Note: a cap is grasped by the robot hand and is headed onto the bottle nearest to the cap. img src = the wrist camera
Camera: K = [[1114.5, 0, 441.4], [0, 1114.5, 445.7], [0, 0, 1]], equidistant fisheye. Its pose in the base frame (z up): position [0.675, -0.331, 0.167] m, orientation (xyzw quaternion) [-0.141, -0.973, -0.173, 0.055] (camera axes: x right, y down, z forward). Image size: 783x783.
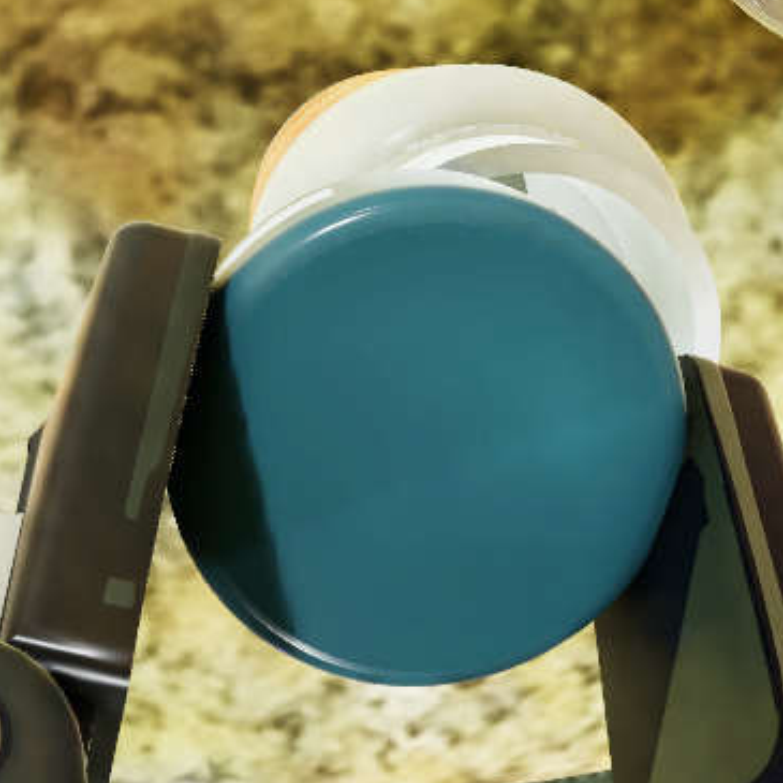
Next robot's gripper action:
Shift the cap 11.2 mm to the right and 2.9 mm toward the top of the picture. Then push it straight on.
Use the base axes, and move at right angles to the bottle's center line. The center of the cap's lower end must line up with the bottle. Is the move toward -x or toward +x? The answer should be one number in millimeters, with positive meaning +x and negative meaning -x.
-11.5
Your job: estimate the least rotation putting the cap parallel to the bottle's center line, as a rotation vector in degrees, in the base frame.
[1, 0, 0]
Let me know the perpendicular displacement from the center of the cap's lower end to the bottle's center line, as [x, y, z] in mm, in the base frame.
[-11.5, 0.1, 0.0]
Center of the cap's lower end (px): (410, 403)
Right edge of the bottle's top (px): (722, 344)
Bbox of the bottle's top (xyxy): [322, 143, 721, 540]
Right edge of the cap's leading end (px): (635, 393)
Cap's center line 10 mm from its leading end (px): (428, 444)
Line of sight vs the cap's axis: 19°
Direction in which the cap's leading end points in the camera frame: [-0.16, -0.33, 0.93]
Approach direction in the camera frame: [-0.16, -0.32, 0.93]
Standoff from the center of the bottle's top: 5.1 mm
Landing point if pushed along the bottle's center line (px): (403, 387)
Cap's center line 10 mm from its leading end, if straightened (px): (428, 442)
